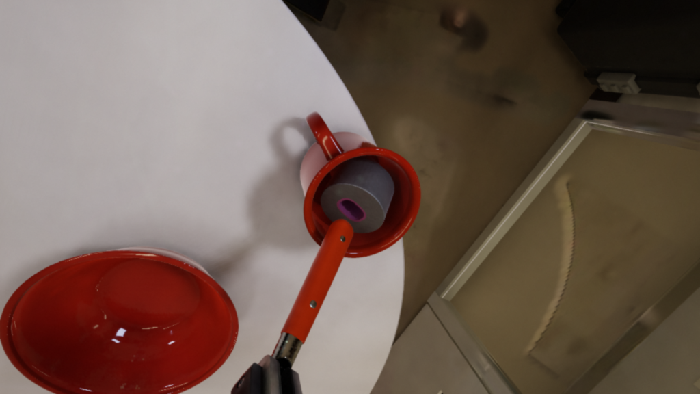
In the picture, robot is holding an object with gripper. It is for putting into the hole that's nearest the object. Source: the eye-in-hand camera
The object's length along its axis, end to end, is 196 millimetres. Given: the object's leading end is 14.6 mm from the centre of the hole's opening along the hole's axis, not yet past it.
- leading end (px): (345, 222)
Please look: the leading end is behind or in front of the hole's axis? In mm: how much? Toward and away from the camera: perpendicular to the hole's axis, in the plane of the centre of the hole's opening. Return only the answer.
in front, 1.9 mm
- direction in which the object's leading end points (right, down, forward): [0.32, -0.67, 0.67]
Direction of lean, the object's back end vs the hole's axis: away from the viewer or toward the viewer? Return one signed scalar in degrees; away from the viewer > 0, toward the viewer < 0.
1
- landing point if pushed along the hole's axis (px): (352, 208)
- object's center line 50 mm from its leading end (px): (319, 279)
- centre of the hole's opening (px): (351, 210)
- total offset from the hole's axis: 1.9 mm
